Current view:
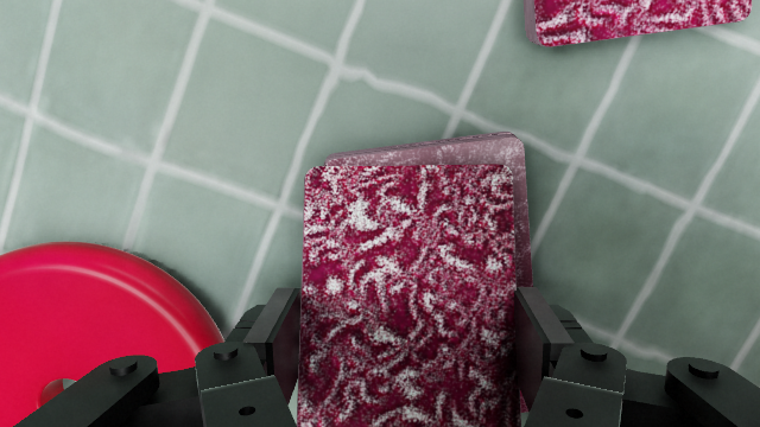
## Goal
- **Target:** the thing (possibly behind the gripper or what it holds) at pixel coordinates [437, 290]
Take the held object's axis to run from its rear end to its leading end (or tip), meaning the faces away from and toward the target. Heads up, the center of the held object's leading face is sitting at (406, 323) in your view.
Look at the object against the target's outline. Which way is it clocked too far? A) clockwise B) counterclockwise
A
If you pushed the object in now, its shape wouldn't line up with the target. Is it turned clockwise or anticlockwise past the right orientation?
It's turned clockwise past it.
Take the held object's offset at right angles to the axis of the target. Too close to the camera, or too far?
Too far.
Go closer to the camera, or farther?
Closer.
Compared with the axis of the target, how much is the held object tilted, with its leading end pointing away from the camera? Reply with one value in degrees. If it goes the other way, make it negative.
22
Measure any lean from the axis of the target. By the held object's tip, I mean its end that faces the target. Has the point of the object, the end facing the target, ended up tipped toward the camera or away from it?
Away from it
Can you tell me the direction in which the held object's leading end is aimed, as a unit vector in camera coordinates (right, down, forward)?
[0.05, 0.18, 0.98]
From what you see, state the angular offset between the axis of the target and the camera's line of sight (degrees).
21°
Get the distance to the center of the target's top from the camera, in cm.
16.9 cm
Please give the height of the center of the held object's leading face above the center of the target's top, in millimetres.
18.6 mm
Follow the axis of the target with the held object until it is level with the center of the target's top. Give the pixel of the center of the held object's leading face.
(404, 298)
